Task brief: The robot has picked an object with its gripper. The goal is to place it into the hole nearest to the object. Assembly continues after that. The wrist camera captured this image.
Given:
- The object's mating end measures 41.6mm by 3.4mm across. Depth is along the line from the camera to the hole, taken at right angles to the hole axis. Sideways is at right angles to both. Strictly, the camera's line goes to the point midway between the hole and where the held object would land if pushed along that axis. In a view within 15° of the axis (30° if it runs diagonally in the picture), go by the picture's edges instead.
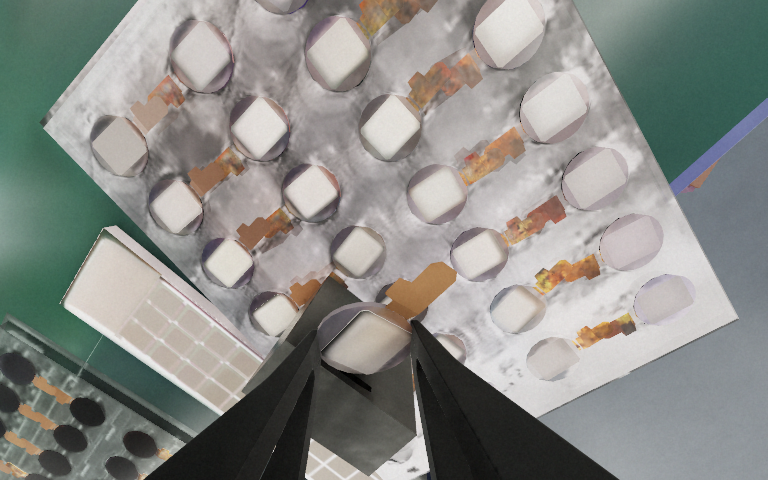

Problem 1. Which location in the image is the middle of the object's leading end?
[339, 367]
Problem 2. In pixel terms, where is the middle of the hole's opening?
[338, 367]
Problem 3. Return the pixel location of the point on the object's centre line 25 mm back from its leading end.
[371, 336]
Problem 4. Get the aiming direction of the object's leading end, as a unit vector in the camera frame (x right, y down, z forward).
[-0.60, 0.71, 0.38]
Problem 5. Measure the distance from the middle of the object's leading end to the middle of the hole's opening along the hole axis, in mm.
9.2 mm
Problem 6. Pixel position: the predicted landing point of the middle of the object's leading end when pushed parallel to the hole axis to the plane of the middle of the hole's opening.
[327, 380]
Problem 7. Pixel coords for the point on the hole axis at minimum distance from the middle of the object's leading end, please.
[349, 355]
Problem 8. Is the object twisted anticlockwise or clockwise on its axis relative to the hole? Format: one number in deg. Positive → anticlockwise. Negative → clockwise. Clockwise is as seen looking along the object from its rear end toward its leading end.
+14
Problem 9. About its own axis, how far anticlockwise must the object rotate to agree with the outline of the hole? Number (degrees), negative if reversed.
-14
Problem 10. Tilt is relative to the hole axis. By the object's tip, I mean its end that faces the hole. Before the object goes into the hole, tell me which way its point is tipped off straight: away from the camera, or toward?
Away
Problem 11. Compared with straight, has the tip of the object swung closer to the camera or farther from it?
farther
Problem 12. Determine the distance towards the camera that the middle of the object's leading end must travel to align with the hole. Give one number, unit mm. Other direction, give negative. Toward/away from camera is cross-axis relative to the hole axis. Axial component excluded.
-11.8
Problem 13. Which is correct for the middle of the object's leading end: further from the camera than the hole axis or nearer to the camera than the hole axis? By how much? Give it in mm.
nearer, 11.8 mm
